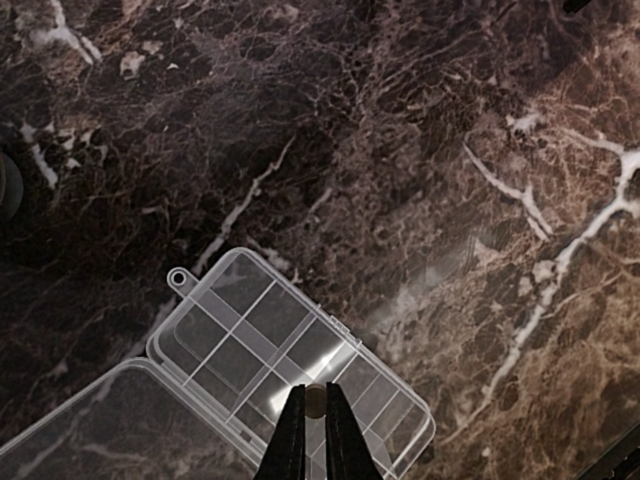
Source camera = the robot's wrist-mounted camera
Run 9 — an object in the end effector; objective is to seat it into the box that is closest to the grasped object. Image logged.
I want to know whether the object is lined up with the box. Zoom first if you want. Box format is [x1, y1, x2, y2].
[210, 220, 460, 470]
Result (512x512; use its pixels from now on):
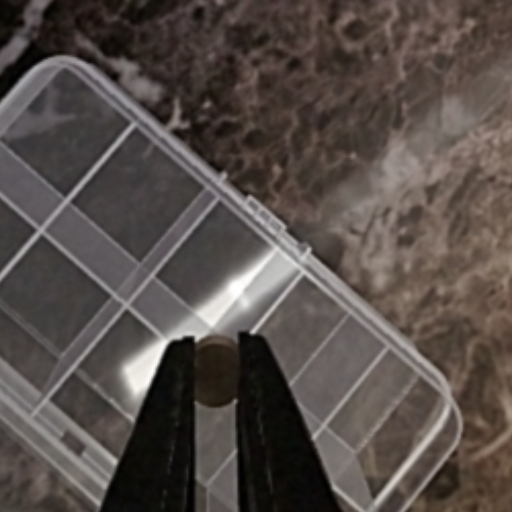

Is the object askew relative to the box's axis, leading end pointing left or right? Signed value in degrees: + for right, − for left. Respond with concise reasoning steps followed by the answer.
Leading end at [215, 360]
10 mm back along its center line: [215, 397]
If it were straight, that would be at [215, 398]
The difference has a component of 0.1 px right
At about 5.63 px/mm, that's 0.1 / 5.63 = 0.0 mm
Its rear end leans asin(0.0 / 10) = 0° that way
Answer: 0

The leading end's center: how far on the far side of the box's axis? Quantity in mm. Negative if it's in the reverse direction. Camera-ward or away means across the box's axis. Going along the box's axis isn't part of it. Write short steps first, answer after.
Leading end at [215, 360], box at [215, 288]
Gap along the axis ≈ 9.0 mm
Pushed straight in, it lands at [215, 333]
Its miss has a component of 45.4 px away from the camera
Scale that way ≈ 4.65 px/mm
Offset = 45.4 / 4.65 = 9.8 mm
Answer: 9.8

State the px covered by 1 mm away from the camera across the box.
4.6

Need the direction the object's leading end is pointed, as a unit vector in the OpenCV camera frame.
[-0.03, 0.04, 1.00]
